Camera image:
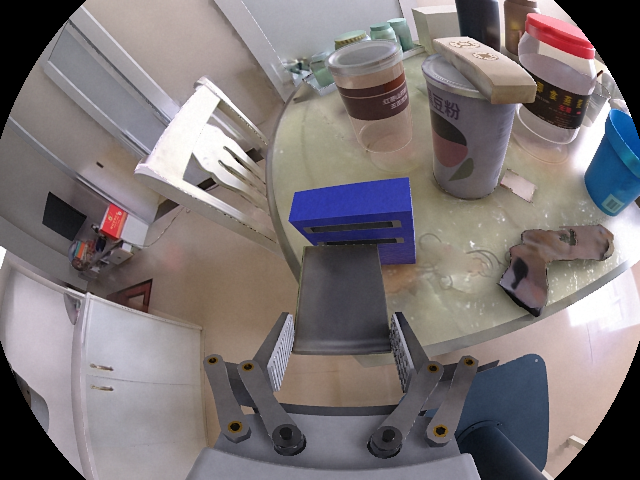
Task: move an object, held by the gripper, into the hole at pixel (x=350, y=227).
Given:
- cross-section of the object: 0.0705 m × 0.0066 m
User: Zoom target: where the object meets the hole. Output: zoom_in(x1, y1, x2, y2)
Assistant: zoom_in(240, 160, 470, 390)
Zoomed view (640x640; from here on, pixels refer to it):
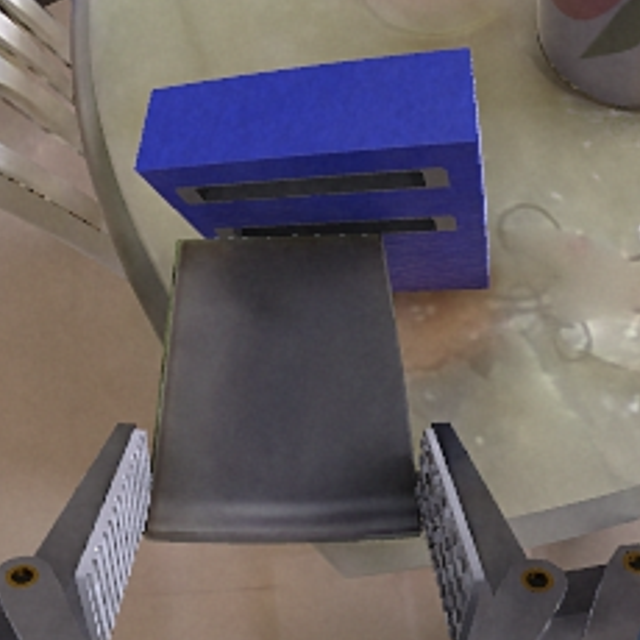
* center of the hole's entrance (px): (306, 187)
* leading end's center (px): (279, 240)
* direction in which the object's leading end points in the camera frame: [0.04, -0.71, 0.70]
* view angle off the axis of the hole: 62 deg
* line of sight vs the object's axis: 47 deg
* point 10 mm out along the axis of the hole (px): (304, 215)
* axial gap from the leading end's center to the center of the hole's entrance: 0.83 cm
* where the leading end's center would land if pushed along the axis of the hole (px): (281, 218)
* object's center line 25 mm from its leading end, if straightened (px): (272, 310)
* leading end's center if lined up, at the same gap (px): (304, 210)
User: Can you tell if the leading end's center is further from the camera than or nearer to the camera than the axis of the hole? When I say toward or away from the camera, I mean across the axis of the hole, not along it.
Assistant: further
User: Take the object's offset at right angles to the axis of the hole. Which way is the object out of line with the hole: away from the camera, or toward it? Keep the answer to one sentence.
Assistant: It is out of line away from the camera.
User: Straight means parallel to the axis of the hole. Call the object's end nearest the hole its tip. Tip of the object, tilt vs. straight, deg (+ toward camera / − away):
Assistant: -20°
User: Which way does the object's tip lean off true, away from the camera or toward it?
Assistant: Away
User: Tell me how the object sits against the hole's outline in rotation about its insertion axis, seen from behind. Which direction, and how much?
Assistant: Clockwise, 16 degrees
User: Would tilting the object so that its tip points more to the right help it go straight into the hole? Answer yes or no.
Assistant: yes
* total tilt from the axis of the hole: 21 deg
